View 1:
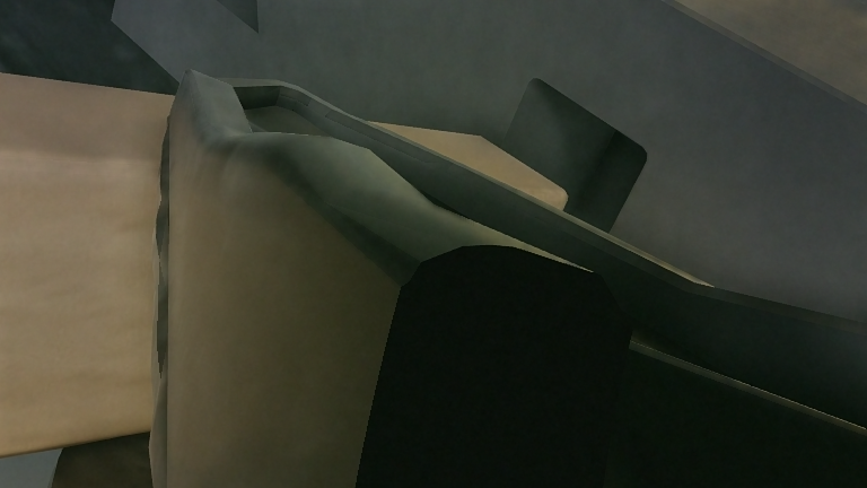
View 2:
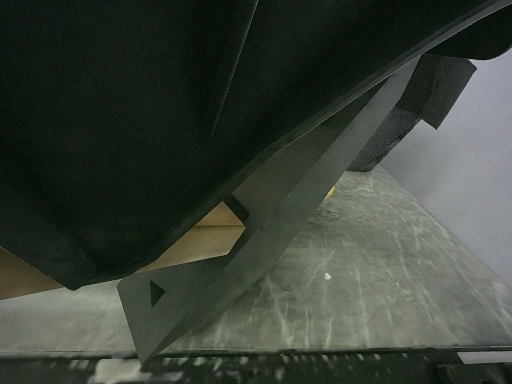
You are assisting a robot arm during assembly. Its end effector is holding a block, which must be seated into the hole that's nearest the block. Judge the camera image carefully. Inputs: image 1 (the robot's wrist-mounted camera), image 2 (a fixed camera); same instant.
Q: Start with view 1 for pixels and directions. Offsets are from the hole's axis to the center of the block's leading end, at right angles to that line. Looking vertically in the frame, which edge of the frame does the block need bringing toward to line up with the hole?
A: The top edge
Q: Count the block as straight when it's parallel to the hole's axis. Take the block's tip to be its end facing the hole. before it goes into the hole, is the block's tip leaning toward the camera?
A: no
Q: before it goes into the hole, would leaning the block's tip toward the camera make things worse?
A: no
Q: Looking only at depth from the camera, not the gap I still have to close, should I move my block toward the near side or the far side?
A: Toward the near side.
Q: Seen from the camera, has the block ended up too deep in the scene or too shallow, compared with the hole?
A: Too deep
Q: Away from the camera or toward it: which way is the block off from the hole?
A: away
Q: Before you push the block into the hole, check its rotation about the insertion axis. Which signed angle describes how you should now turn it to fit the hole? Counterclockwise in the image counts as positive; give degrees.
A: -4.4°
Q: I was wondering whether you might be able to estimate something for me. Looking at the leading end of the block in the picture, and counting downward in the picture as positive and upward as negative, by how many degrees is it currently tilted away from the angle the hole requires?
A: +6.8°
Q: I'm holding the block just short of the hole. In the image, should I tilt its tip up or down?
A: Up
